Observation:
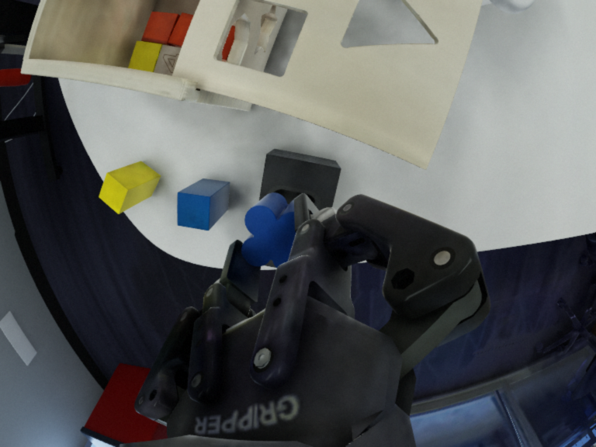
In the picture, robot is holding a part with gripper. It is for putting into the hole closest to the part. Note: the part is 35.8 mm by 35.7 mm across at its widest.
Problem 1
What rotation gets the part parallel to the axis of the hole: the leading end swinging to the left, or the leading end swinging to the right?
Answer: Left
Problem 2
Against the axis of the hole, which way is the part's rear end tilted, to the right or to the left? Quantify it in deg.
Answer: Left, 5 degrees
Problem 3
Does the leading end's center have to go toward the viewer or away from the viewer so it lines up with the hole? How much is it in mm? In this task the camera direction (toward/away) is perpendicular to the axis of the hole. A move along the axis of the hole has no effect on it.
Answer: Away, 7 mm
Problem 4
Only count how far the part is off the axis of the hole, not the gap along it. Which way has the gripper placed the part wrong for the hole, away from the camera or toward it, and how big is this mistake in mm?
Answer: Toward the camera, 7 mm.
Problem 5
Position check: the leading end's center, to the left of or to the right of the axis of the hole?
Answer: Left
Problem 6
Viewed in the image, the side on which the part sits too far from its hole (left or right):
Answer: Left
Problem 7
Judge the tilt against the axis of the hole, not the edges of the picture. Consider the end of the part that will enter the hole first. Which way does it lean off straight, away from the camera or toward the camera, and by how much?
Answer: Away from the camera, 3°
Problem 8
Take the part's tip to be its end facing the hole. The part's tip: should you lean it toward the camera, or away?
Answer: toward
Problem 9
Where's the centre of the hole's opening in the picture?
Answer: (290, 213)
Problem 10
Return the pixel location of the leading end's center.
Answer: (285, 220)
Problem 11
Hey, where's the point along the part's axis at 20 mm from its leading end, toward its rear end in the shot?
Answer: (280, 230)
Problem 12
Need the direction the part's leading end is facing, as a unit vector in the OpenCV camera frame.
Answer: [0.11, -0.28, 0.95]
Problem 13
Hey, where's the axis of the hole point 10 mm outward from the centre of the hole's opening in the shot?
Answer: (290, 217)
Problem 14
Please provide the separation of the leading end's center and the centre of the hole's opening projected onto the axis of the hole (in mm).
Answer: 37 mm
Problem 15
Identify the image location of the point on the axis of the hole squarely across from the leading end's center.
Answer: (287, 230)
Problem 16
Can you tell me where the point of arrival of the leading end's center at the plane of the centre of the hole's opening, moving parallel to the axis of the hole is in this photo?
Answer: (289, 205)
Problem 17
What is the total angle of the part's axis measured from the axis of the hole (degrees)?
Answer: 5 degrees
